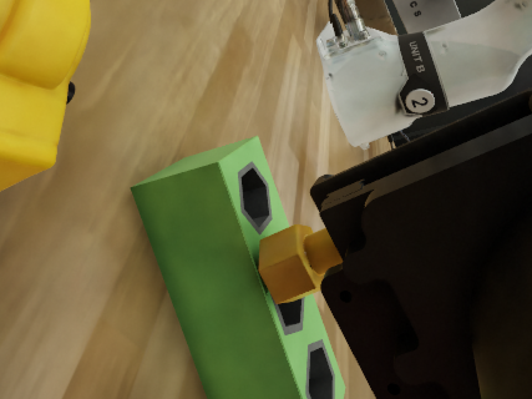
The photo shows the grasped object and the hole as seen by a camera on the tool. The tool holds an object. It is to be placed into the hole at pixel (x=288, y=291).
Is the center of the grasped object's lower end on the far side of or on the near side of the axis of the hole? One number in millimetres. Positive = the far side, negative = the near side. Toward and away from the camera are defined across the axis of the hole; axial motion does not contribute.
-19.8
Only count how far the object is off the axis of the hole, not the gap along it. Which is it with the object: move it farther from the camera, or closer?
Move it farther from the camera, 19.8 mm.
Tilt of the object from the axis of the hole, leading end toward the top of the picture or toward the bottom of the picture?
down
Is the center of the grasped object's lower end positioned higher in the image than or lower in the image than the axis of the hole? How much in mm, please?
higher, 8.9 mm
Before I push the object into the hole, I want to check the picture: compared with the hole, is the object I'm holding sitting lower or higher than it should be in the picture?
higher
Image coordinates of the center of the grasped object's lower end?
(275, 270)
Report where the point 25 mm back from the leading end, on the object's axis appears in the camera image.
(328, 248)
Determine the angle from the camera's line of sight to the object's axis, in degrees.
64°
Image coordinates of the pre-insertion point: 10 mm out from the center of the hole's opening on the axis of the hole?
(309, 287)
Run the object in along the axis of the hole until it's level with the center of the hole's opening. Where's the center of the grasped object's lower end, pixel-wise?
(266, 272)
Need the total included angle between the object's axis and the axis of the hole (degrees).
10°
